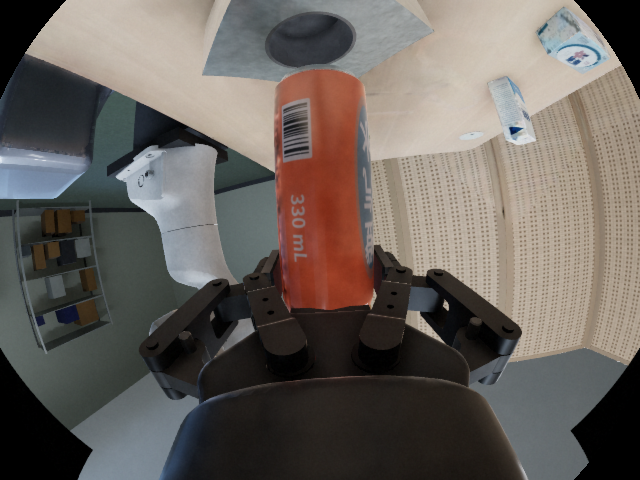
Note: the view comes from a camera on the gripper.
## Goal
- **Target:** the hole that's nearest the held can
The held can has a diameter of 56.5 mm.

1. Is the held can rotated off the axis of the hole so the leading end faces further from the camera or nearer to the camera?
nearer

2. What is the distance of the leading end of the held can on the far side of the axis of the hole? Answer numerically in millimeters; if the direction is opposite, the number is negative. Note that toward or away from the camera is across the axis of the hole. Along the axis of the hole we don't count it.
0.6

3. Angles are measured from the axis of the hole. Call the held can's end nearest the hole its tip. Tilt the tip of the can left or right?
Left

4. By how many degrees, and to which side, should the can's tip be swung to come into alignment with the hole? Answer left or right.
7.2 degrees, left

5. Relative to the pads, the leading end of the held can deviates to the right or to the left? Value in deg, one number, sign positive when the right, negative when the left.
0.2
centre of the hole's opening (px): (311, 43)
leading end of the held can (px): (318, 83)
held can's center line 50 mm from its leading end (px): (322, 156)
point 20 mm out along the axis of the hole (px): (315, 63)
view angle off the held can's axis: 60.9°
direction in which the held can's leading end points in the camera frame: [-0.04, -0.99, -0.14]
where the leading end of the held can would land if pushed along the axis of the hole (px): (310, 44)
